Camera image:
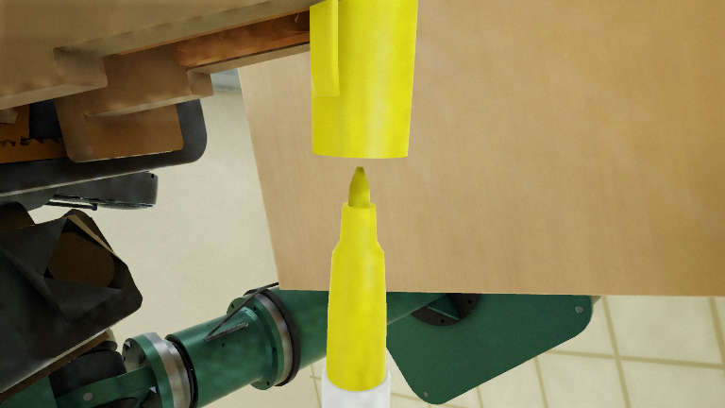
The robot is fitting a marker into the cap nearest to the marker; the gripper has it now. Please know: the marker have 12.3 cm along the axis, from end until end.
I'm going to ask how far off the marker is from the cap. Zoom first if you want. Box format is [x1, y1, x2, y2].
[240, 130, 450, 340]
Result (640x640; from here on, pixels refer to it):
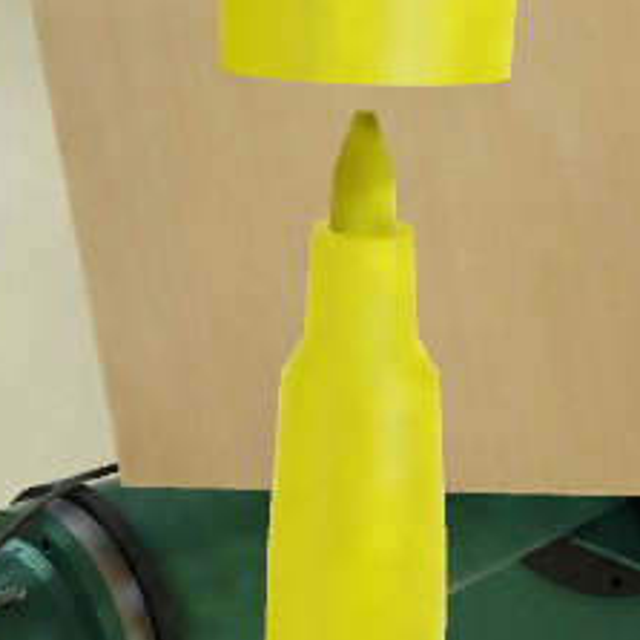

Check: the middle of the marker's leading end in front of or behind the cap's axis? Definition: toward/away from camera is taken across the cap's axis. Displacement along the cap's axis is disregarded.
behind

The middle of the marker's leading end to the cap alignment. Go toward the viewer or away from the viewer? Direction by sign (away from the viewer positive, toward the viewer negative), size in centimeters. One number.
-0.6

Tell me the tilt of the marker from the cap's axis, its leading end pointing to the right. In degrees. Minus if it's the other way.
-1

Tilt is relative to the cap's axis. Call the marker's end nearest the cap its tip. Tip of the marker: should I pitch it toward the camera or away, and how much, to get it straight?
Away, 4°

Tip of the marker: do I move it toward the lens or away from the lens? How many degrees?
Away from the lens, 4°

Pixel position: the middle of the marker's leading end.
(364, 111)

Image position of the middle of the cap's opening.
(364, 70)

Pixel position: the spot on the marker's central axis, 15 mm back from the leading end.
(359, 391)

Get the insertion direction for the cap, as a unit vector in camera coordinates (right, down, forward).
[0.03, -0.98, -0.19]

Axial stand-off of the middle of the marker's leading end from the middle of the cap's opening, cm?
0.3 cm

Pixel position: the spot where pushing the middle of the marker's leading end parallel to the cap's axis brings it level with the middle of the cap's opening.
(366, 60)

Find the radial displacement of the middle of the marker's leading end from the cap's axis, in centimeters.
0.6
